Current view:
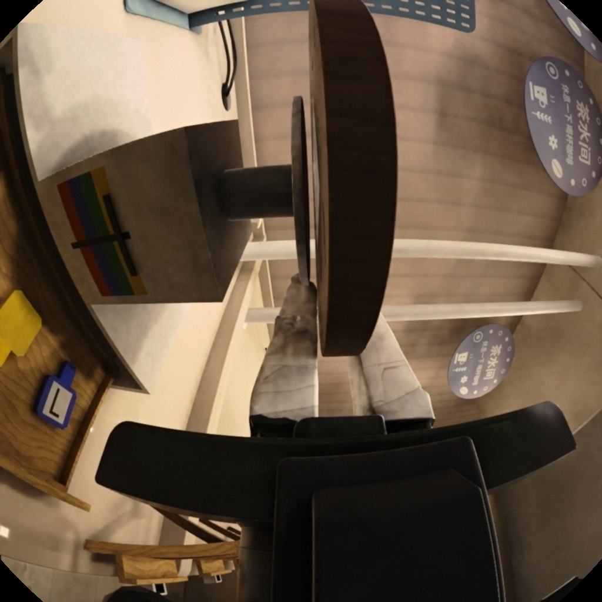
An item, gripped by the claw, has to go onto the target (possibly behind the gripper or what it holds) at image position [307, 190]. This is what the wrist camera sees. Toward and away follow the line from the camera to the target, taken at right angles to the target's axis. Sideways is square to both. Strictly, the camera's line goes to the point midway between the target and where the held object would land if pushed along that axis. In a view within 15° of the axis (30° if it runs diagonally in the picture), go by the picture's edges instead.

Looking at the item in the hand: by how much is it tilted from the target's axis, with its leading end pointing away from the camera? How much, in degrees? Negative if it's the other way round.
-1
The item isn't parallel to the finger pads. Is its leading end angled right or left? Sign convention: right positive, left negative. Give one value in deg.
-88
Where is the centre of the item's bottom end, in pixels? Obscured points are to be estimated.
(315, 175)
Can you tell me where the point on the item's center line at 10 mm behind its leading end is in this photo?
(341, 175)
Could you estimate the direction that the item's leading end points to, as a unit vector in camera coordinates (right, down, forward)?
[-1.00, 0.02, 0.04]
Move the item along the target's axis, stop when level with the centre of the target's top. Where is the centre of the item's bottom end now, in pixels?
(306, 175)
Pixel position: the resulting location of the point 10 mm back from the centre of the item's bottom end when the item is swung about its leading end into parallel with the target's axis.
(341, 175)
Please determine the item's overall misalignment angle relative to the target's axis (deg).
1°
